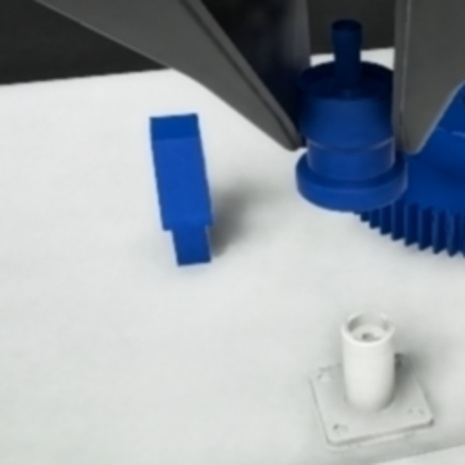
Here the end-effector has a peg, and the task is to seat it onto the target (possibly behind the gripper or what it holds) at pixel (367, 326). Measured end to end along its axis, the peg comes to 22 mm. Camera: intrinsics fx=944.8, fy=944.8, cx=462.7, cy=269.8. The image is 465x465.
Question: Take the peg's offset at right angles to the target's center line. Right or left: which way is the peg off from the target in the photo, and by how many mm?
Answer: Left, 1.6 mm
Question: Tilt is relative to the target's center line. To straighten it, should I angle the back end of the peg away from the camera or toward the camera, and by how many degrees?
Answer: Toward the camera, 2 degrees
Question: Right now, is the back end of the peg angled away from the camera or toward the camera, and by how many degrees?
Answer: Away from the camera, 2 degrees
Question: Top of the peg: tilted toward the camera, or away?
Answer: Away
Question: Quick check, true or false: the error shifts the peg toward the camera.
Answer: True
